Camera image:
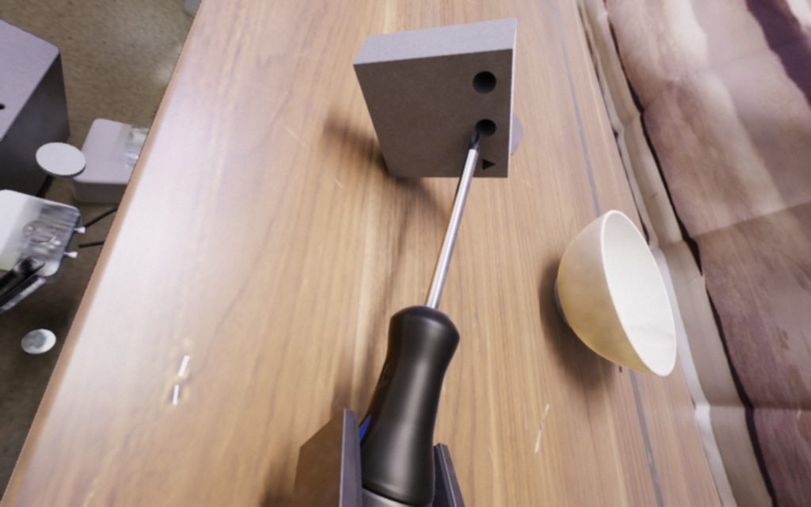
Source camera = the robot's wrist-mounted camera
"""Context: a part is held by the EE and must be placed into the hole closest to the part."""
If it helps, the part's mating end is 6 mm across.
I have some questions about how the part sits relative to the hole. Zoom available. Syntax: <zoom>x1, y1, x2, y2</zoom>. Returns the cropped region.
<zoom>420, 100, 520, 200</zoom>
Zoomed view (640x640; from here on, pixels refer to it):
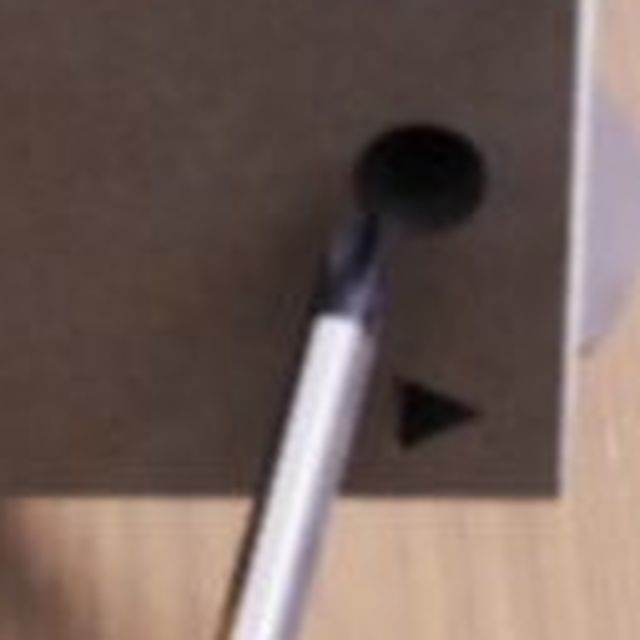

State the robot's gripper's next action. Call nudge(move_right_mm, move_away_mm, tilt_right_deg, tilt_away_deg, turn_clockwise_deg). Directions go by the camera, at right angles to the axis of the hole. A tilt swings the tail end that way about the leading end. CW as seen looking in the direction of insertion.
nudge(3.5, -2.2, 4, -5, 0)

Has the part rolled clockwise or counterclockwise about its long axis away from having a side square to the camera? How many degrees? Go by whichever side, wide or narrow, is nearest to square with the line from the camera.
15° counterclockwise
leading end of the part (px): [368, 219]
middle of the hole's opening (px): [418, 181]
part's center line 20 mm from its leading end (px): [319, 401]
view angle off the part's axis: 44°
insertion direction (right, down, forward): [0.22, -0.83, 0.51]
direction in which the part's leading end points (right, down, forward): [0.28, -0.86, 0.43]
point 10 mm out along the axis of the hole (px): [405, 262]
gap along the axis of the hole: 2.6 mm
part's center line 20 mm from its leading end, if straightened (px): [339, 388]
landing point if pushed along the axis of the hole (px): [372, 198]
